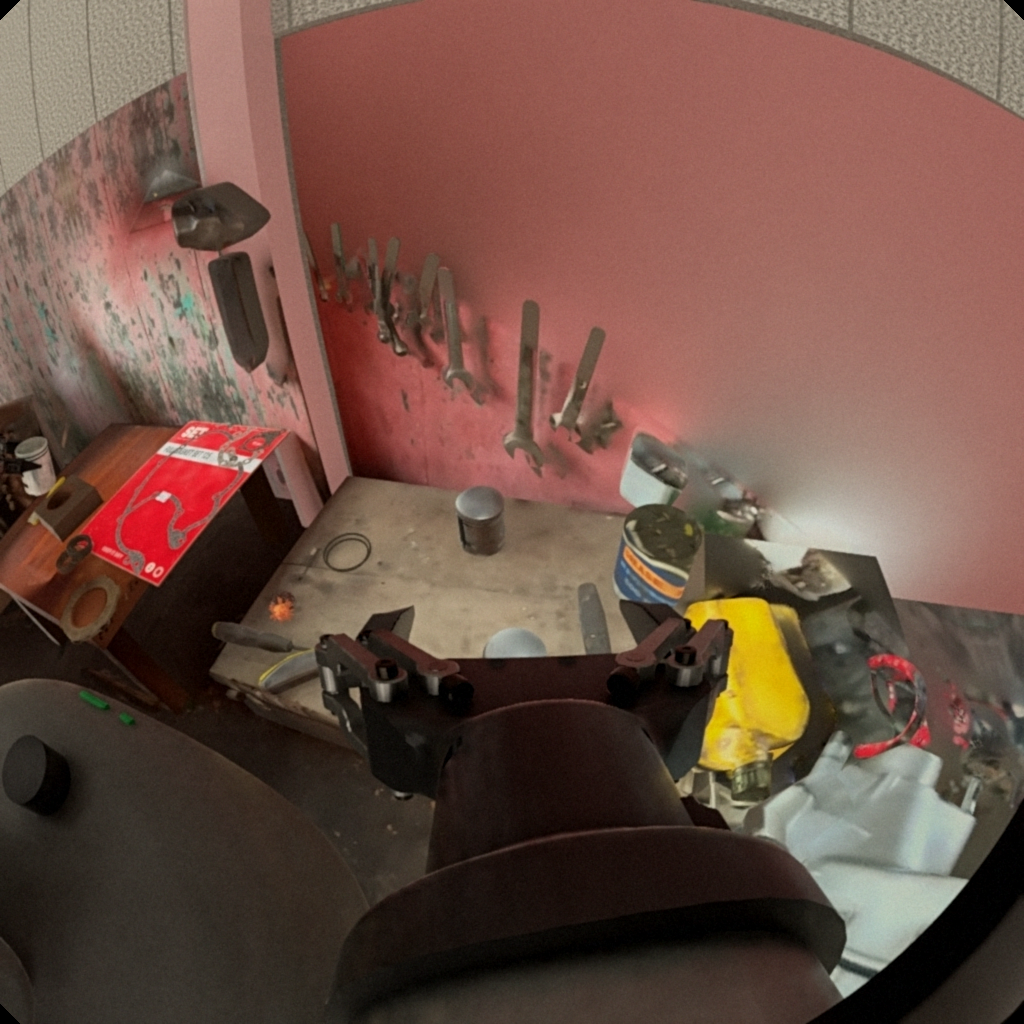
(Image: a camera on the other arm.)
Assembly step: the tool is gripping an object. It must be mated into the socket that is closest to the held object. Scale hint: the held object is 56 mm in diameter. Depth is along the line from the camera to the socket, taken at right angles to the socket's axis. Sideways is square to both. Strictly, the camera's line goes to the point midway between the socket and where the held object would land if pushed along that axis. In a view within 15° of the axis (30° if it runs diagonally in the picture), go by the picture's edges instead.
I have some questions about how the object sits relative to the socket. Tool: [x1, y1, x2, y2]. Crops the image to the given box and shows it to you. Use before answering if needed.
[0, 440, 110, 550]
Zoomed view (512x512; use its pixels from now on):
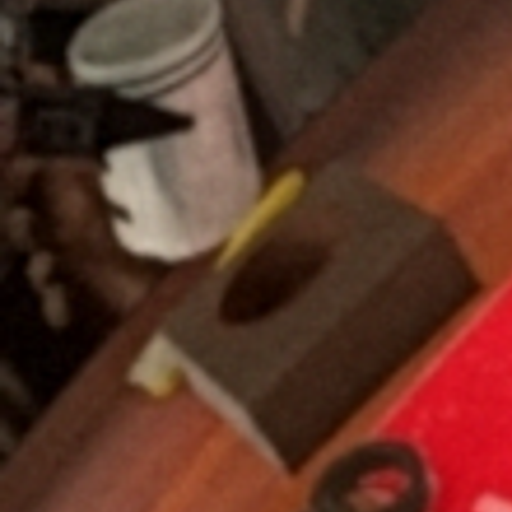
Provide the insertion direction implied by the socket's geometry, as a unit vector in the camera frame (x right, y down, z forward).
[0.01, 0.73, 0.68]
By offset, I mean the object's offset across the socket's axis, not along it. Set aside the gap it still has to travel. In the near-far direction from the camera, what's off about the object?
It's too far from the camera.
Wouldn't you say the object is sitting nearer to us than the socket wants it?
No
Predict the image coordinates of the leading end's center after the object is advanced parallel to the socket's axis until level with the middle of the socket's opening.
x=236, y=285
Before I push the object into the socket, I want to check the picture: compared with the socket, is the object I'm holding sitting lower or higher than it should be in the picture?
lower
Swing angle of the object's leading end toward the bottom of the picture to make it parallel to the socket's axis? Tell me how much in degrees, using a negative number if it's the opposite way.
-16
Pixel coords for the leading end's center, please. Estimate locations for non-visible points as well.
x=190, y=212
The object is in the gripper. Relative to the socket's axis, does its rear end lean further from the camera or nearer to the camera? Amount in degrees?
nearer, 8°
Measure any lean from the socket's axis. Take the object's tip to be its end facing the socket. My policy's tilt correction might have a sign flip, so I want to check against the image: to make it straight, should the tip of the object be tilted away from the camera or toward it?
The tip should be tilted toward the camera.
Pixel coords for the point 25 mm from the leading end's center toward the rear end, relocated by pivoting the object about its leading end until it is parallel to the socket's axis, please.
x=155, y=153
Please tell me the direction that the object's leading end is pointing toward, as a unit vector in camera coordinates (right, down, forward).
[-0.23, 0.81, 0.53]
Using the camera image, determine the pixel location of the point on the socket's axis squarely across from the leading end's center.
x=233, y=194
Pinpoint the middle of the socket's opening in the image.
x=279, y=268
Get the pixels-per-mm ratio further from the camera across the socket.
1.1
